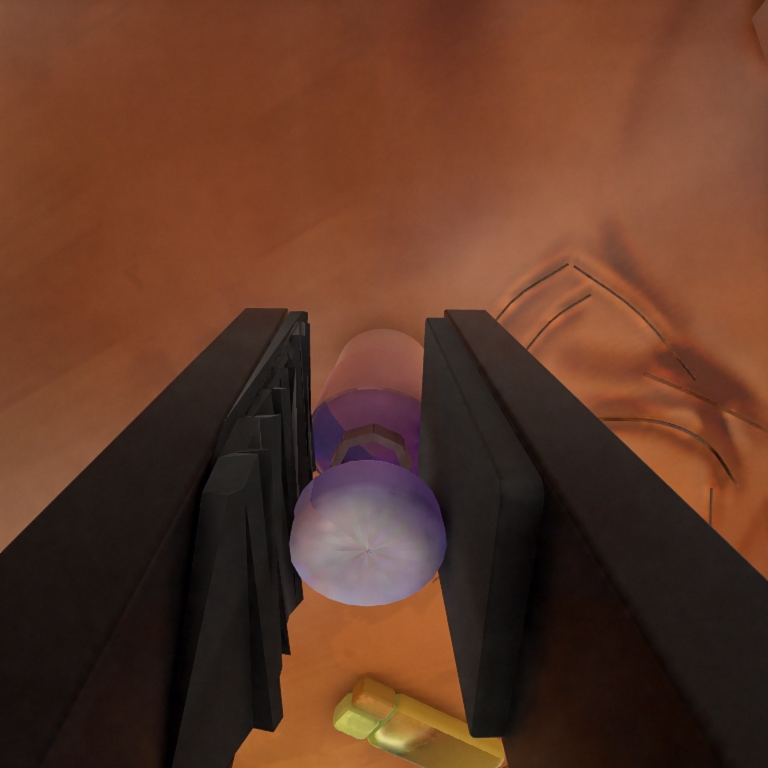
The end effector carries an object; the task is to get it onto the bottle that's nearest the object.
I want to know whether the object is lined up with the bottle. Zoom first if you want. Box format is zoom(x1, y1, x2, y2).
zoom(240, 290, 530, 580)
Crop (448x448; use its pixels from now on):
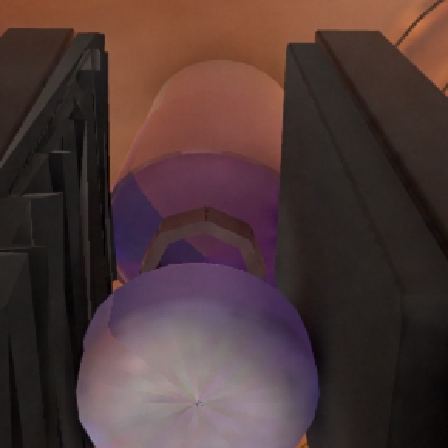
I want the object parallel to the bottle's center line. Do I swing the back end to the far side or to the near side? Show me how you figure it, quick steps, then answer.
If it were straight, the object would be seen about 35° from end-on
It's seen about 31° from end-on
Its back end leans 35 - 31 = 4° to the near side, so its leading end points to the far side
So: Far side
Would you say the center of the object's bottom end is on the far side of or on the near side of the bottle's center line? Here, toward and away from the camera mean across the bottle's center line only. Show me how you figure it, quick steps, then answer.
Leading end at [197, 347], bottle at [202, 277]
Gap along the axis ≈ 21.0 mm
Pushed straight on, it lands at [213, 230]
Its miss has a component of 47.8 px to the near side
Scale that way ≈ 8.3 px/mm
Offset = 47.8 / 8.3 = 5.8 mm
So: Near side
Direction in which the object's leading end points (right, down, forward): [-0.04, -0.28, 0.96]
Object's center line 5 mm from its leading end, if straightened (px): [191, 387]
